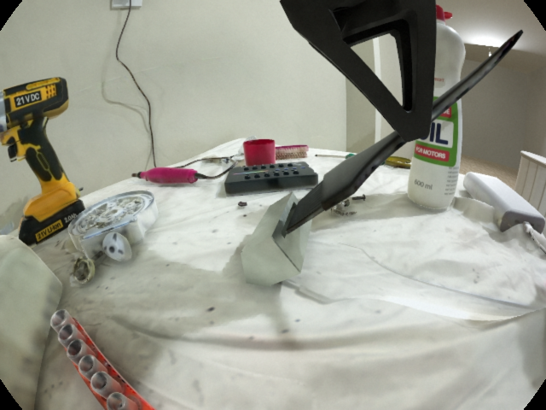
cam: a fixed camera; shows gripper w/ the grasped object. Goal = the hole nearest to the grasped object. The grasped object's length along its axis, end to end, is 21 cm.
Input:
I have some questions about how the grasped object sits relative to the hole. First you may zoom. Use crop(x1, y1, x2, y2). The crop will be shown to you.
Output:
crop(220, 0, 500, 280)
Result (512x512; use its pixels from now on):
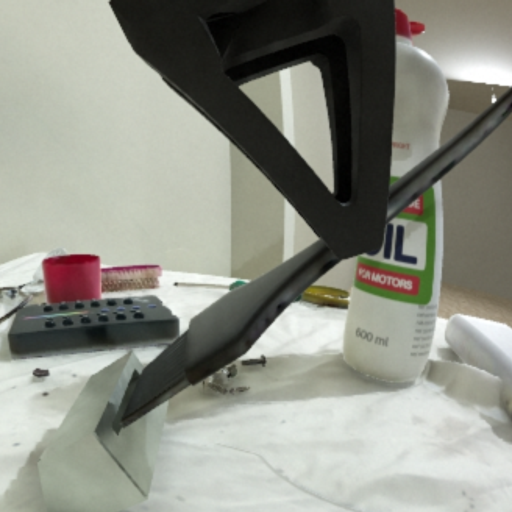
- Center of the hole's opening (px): (128, 398)
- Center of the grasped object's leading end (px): (132, 395)
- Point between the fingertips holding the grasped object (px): (352, 247)
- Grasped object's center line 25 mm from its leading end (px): (187, 356)
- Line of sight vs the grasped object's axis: 63 degrees
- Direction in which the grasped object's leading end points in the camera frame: [-0.68, 0.54, 0.49]
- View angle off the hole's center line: 66 degrees
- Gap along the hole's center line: 2.0 mm
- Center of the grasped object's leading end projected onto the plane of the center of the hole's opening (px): (128, 398)
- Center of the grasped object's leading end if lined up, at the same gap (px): (132, 395)
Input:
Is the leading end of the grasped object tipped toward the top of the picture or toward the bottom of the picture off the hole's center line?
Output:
Down
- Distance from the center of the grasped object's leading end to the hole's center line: 0.2 mm
